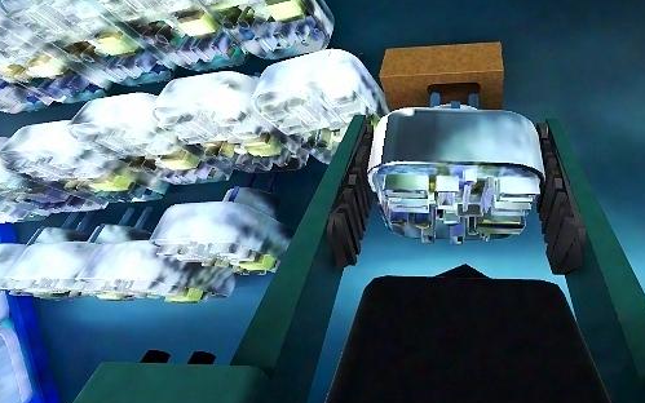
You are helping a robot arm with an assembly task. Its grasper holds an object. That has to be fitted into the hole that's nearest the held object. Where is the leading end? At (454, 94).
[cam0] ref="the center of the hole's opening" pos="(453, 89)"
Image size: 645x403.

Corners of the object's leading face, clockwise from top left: (431, 90), (477, 91), (476, 97), (431, 96)
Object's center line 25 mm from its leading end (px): (453, 136)
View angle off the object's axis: 51.1°
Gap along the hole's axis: 0.0011 m
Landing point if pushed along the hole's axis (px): (454, 92)
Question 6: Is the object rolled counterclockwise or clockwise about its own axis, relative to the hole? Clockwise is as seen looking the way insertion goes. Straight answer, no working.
Clockwise
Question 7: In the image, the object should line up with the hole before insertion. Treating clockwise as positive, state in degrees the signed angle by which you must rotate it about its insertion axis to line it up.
-7.0°
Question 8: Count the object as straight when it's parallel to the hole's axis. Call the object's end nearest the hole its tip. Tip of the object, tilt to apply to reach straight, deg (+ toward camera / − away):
-6.7°
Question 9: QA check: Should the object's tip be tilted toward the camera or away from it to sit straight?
The tip should be tilted 6.7° away from the camera.
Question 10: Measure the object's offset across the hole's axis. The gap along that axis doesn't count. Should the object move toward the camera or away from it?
toward
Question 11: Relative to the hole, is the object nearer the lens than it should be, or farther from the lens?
Farther
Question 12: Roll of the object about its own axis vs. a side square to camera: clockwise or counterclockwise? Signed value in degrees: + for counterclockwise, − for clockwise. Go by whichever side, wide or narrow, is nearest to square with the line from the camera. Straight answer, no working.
-1.7
